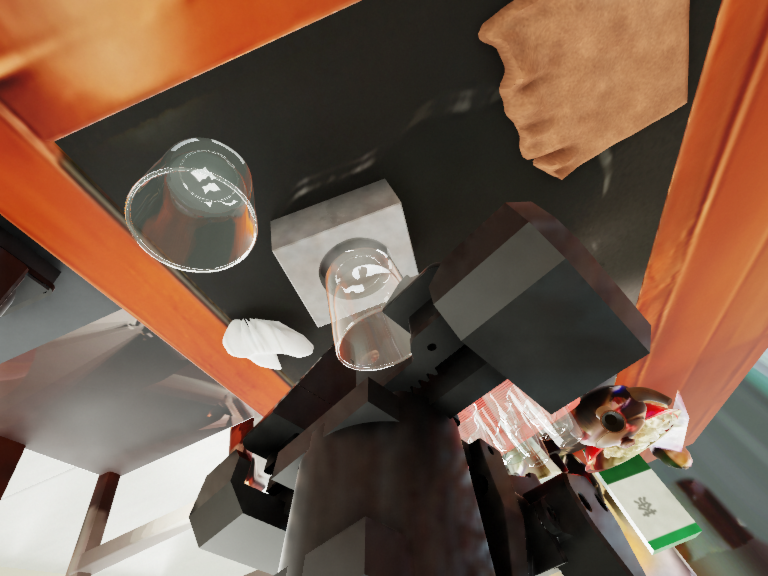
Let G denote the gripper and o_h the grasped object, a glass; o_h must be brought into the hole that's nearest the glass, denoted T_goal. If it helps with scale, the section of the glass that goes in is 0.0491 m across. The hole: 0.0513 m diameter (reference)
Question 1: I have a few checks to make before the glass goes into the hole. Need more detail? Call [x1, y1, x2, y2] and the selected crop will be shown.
[250, 160, 440, 350]
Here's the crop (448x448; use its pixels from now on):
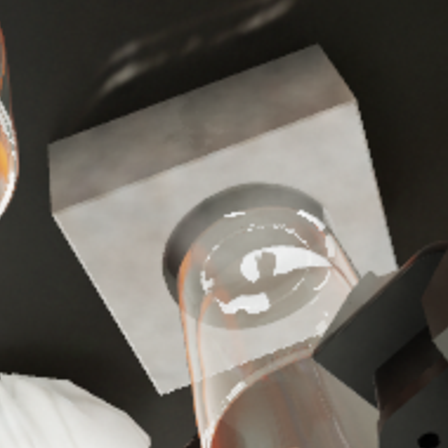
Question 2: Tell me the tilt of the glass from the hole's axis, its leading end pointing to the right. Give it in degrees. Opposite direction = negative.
-1
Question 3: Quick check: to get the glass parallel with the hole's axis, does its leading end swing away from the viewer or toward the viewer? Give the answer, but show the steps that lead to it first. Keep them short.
If it were straight, the glass would be seen about 39° from end-on
It's seen about 44° from end-on
Its tail end leans 44 - 39 = 5° away from the viewer, so its leading end points toward the viewer
Answer: away
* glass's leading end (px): [255, 267]
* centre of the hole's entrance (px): [251, 260]
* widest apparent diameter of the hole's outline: 178 px
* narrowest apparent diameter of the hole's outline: 141 px
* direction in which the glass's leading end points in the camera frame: [-0.31, -0.67, 0.67]
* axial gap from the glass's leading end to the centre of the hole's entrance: 4.2 mm
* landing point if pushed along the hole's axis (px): [252, 258]
